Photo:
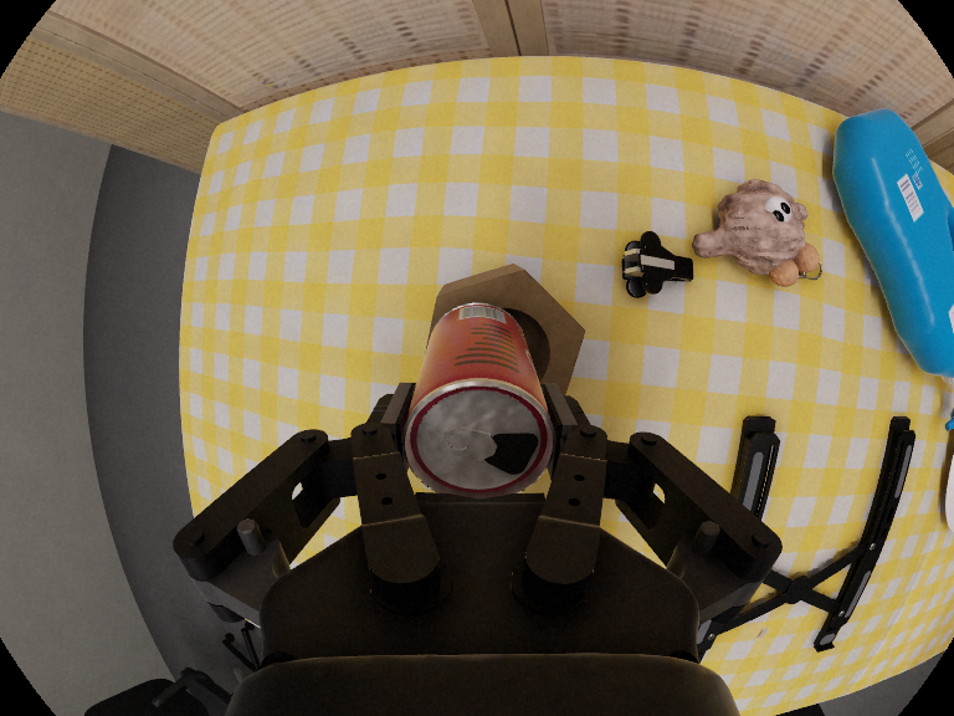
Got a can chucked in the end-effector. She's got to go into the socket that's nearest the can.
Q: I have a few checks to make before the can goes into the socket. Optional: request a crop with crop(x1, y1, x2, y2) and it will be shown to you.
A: crop(330, 270, 570, 510)
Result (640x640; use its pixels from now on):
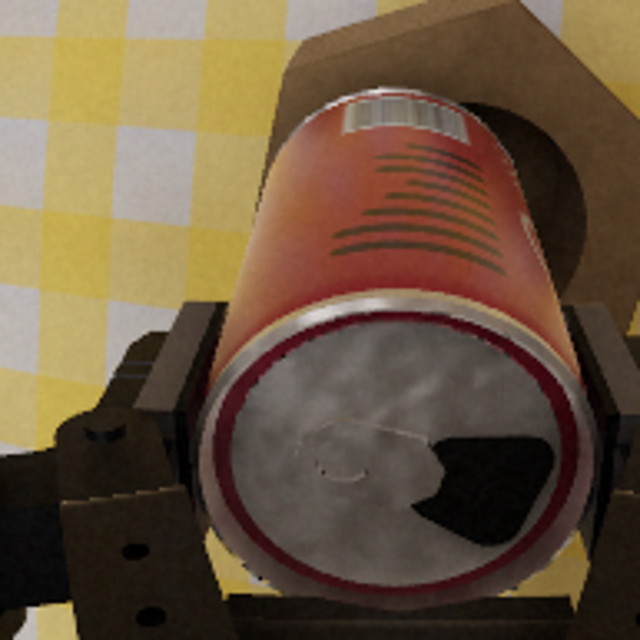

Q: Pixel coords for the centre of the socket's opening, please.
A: [460, 229]

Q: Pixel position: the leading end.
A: [392, 209]

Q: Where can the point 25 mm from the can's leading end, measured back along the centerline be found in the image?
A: [393, 265]

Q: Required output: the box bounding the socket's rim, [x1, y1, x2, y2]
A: [331, 102, 586, 347]

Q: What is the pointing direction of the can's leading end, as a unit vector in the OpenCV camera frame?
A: [0.00, -0.41, 0.91]

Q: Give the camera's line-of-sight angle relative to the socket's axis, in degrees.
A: 18

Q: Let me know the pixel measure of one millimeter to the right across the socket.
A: 4.9

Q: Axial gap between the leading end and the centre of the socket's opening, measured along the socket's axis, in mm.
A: 6.2 mm

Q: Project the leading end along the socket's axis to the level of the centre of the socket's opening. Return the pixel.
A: [391, 201]

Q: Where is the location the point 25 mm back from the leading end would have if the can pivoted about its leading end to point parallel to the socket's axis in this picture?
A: [394, 249]

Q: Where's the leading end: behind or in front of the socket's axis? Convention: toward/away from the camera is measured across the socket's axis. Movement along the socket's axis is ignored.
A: In front

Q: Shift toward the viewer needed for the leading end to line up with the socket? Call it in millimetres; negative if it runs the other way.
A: -8.2

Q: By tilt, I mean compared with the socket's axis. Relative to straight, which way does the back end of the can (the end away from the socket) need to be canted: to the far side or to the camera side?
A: Camera side

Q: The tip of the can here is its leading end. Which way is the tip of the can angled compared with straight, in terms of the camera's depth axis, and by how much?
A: Toward the camera, 6°

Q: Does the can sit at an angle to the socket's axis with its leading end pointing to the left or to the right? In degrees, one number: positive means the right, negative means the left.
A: 2
